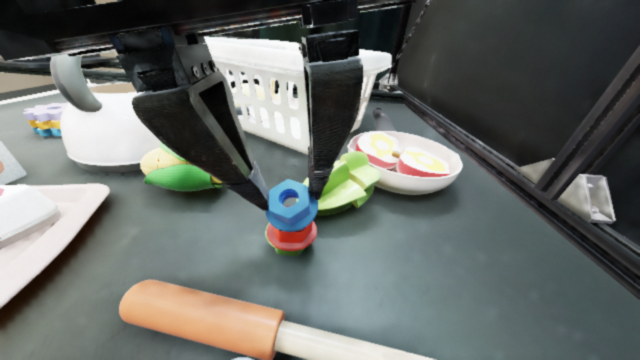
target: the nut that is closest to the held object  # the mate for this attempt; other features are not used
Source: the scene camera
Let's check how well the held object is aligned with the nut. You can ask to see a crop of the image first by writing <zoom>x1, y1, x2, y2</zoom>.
<zoom>250, 170, 350, 270</zoom>
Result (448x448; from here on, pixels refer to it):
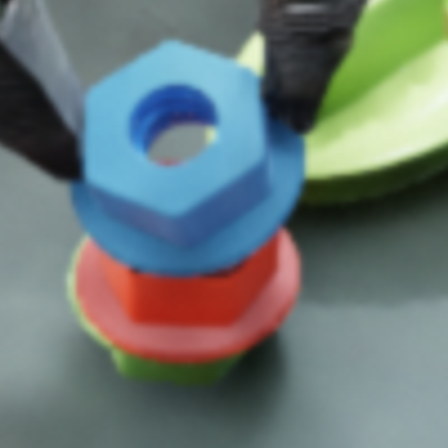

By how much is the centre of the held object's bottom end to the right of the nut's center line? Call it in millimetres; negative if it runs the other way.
0

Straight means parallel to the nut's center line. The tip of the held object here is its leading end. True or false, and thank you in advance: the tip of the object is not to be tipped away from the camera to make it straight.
True

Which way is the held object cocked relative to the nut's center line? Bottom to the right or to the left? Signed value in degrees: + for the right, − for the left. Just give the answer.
+10

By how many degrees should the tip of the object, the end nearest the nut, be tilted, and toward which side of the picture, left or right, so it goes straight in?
10° to the left

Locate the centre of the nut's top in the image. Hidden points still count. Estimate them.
[189, 213]

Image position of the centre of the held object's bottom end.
[189, 165]

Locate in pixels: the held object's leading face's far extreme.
[181, 66]

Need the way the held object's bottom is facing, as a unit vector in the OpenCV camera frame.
[0.07, 0.54, 0.84]

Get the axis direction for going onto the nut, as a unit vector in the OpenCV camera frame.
[-0.07, 0.83, 0.55]

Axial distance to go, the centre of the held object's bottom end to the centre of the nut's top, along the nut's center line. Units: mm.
7 mm

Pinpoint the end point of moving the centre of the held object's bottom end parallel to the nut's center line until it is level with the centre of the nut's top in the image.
[189, 200]

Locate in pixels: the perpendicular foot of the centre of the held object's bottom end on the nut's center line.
[189, 177]

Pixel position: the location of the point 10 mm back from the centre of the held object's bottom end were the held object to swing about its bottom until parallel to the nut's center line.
[189, 111]
